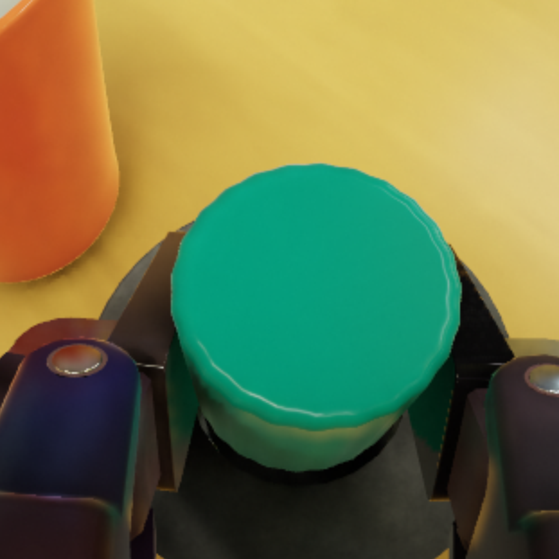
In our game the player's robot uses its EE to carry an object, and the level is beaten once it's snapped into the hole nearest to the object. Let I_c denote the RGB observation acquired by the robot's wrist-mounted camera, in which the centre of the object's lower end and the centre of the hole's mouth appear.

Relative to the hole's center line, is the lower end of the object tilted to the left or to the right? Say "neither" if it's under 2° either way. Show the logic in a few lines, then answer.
Lower end at (299,371)
30 mm back along its center line: (313,306)
If it were straight, that would be at (299,304)
The difference has a component of 14.3 px to the right
At about 8.26 px/mm, that's 14.3 / 8.26 = 1.7 mm
Its top leans asin(1.7 / 30) = 3° that way, so its lower end points to the left
Answer: left

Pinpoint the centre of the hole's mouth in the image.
(300,380)

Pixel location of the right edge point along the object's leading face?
(402,370)

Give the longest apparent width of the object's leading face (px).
208

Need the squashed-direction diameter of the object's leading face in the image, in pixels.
193

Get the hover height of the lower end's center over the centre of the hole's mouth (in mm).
4.5

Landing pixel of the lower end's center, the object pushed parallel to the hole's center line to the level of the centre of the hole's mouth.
(299,378)
